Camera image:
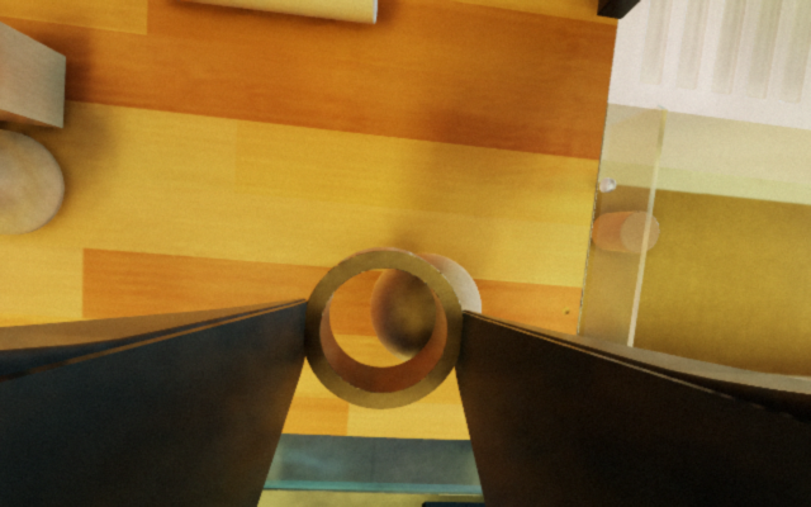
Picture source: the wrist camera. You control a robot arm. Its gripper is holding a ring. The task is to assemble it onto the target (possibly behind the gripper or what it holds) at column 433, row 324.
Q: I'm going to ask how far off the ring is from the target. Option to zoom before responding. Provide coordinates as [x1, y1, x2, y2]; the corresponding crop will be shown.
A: [250, 170, 520, 440]
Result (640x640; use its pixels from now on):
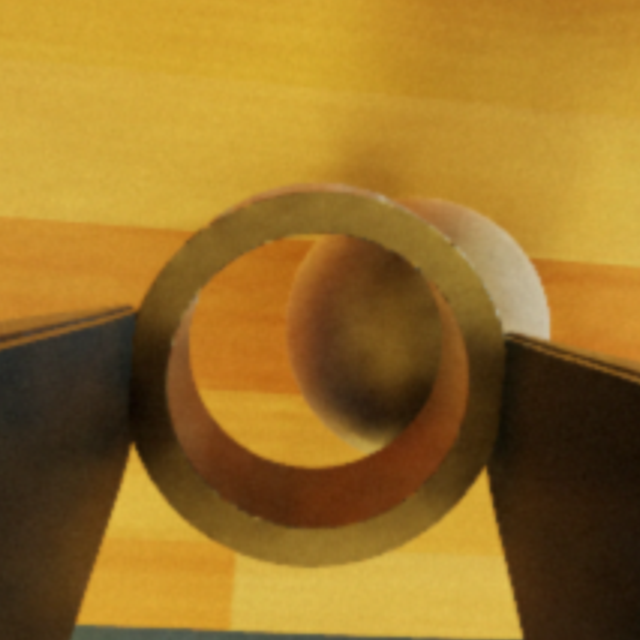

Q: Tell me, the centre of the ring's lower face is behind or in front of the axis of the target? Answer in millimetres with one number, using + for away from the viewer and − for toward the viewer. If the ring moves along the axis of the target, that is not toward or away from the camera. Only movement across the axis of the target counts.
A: -7.5

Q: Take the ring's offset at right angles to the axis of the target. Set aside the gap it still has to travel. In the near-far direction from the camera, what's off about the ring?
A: It's too near the camera.

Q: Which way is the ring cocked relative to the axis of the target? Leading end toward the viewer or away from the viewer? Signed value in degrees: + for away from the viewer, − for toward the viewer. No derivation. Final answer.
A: 0

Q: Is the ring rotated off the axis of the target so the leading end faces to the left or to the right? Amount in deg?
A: Left, 1°

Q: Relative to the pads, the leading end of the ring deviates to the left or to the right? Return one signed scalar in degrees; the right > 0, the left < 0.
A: 0
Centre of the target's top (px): (436,365)
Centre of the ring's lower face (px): (317,344)
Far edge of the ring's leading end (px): (362,494)
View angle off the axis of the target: 19°
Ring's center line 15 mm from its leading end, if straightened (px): (318,382)
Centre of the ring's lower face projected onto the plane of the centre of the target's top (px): (317,341)
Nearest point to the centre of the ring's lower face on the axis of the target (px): (437,368)
